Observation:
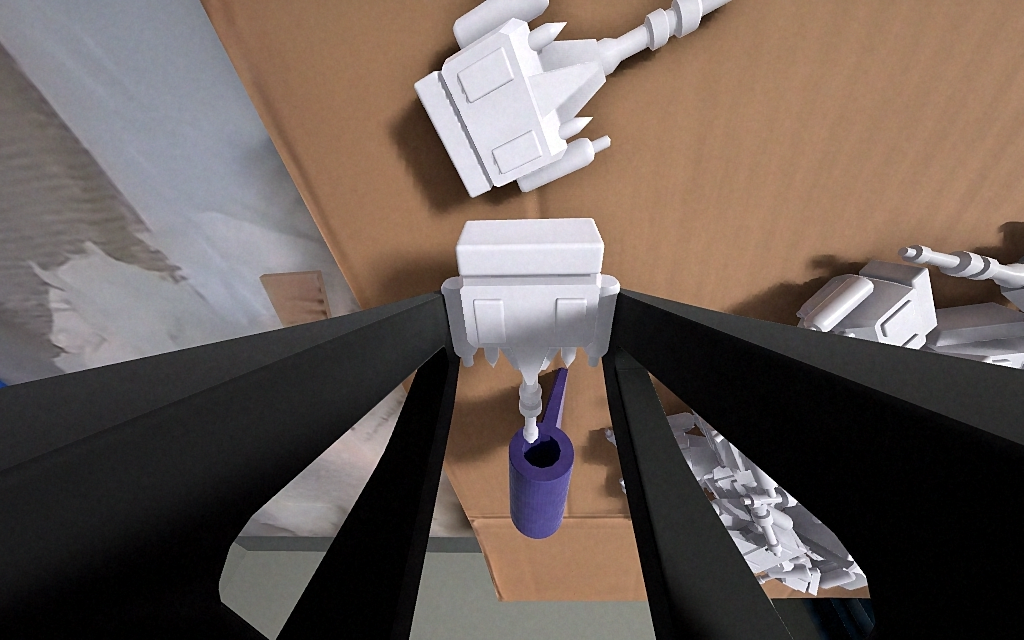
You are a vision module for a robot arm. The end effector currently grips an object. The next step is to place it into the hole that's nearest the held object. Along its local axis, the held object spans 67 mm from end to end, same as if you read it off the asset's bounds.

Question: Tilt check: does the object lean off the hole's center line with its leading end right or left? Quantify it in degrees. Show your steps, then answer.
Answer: Leading end at (530,439)
50 mm back along its center line: (529,299)
If it were straight, that would be at (537,300)
The difference has a component of 7.9 px left
At about 4.77 px/mm, that's 7.9 / 4.77 = 1.7 mm
Its back end leans asin(1.7 / 50) = 2° that way, so its leading end points right
Answer: Right, 2°
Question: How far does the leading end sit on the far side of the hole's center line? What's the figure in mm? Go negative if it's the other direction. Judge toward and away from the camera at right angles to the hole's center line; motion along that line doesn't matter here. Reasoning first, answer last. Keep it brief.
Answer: Leading end at (530,439), hole at (541,449)
Gap along the axis ≈ 4.3 mm
Pushed straight in, it lands at (530,448)
Its miss has a component of 0.6 px farther from the camera
Scale that way ≈ 2.96 px/mm
Offset = 0.6 / 2.96 = 0.2 mm
Answer: 0.2
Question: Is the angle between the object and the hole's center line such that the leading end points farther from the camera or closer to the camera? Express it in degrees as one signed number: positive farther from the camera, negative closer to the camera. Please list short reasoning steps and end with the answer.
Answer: If it were straight, the object would be seen about 33° from end-on
It's seen about 34° from end-on
Its back end leans 34 - 33 = 1° farther from the camera, so its leading end points closer to the camera
Answer: -1
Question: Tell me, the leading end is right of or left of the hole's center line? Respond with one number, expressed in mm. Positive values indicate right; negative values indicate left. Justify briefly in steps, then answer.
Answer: Leading end at (530,439), hole at (541,449)
Gap along the axis ≈ 4.3 mm
Pushed straight in, it lands at (530,448)
Its miss has a component of 11.1 px left
Scale that way ≈ 3.29 px/mm
Offset = 11.1 / 3.29 = 3.4 mm
Answer: -3.4
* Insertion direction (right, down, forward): [0.01, 0.80, 0.60]
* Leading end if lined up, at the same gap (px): (542,441)
